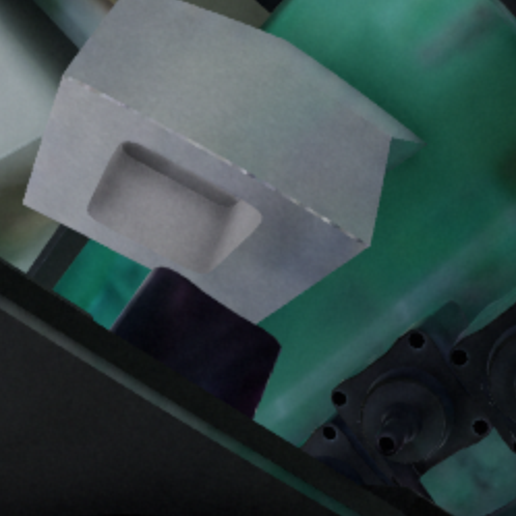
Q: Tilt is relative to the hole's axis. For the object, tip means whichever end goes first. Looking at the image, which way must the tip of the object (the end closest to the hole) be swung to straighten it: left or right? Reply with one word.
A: left

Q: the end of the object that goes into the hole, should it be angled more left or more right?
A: left

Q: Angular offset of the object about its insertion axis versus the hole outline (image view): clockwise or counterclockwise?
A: counterclockwise

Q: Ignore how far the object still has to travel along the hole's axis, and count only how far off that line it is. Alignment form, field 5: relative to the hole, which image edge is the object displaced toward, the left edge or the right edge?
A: Right edge
